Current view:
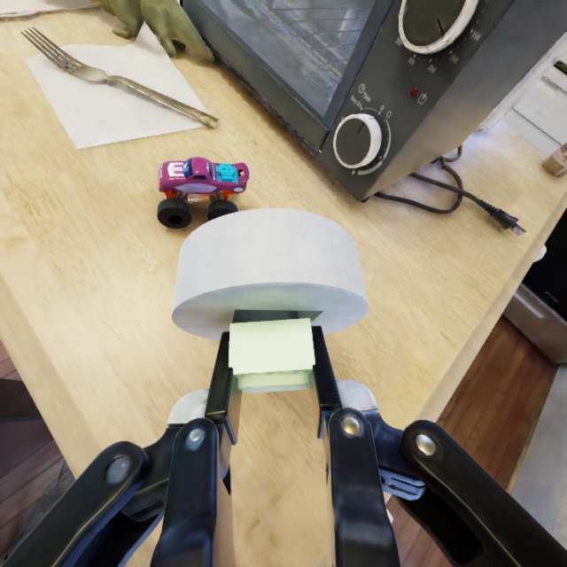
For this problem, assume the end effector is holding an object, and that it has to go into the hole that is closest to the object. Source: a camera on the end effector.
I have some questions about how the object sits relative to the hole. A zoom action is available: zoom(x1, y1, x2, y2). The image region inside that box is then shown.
zoom(220, 250, 380, 410)
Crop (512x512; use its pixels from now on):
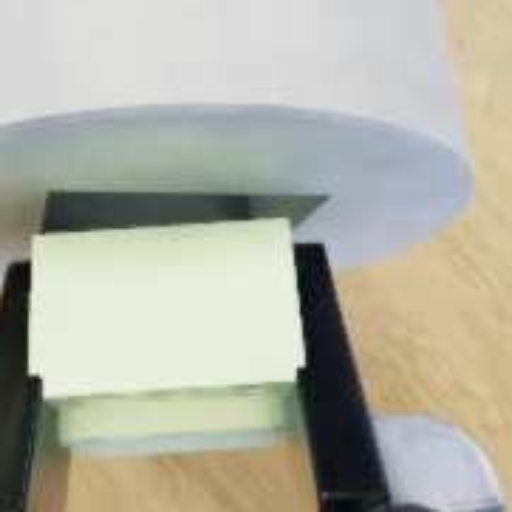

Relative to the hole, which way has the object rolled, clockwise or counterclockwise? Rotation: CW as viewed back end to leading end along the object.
counterclockwise

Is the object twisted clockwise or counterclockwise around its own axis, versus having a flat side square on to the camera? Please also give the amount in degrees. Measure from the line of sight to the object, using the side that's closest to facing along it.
counterclockwise, 3 degrees

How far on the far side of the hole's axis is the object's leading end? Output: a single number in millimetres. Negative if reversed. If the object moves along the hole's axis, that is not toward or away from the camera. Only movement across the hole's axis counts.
-3.1

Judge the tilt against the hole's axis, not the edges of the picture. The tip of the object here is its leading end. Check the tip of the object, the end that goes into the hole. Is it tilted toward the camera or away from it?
Away from it

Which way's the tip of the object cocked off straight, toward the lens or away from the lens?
Away

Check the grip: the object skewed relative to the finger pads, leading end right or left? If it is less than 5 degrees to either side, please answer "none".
none

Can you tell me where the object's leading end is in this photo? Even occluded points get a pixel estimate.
[169, 261]

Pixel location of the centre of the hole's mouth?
[169, 234]

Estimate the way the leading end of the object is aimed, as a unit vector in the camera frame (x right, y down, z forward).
[-0.06, -0.89, 0.45]

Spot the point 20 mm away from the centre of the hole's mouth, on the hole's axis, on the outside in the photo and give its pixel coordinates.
[175, 377]

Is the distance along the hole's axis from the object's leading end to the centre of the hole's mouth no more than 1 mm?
no

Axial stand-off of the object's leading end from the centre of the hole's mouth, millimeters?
4.8 mm

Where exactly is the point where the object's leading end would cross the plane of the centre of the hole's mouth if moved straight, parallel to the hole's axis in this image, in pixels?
[167, 228]
